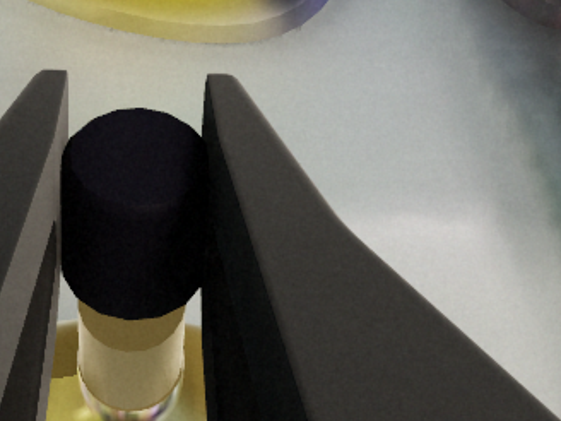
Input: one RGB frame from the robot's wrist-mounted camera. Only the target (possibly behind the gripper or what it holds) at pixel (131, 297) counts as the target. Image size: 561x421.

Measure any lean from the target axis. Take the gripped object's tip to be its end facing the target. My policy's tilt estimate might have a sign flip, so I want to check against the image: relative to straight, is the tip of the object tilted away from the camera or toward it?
The tip is tilted toward the camera.
